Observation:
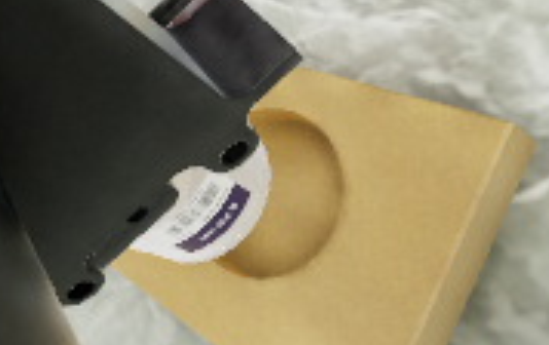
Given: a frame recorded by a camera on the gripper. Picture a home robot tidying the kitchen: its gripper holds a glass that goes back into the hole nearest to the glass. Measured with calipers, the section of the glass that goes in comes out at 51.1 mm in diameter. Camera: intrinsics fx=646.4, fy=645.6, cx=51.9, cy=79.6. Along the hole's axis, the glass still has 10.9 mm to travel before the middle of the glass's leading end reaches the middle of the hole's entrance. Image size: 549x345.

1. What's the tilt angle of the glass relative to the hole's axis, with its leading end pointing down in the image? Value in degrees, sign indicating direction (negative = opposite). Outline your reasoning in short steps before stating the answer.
Leading end at (198, 186)
10 mm back along its center line: (180, 175)
If it were straight, that would be at (179, 179)
The difference has a component of 4.6 px up in the image
At about 3.28 px/mm, that's 4.6 / 3.28 = 1.4 mm
Its rear end leans asin(1.4 / 10) = 8° that way, so its leading end points down in the image
So: +8

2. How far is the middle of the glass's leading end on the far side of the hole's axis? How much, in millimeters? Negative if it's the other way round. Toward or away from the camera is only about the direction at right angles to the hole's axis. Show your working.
Leading end at (198, 186), hole at (258, 190)
Gap along the axis ≈ 10.9 mm
Pushed straight in, it lands at (218, 194)
Its miss has a component of 35.9 px away from the camera
Scale that way ≈ 2.73 px/mm
Offset = 35.9 / 2.73 = 13.2 mm
So: +13.2
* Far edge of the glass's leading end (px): (145, 165)
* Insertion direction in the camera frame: [0.73, 0.32, 0.60]
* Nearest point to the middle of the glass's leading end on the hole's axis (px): (239, 182)
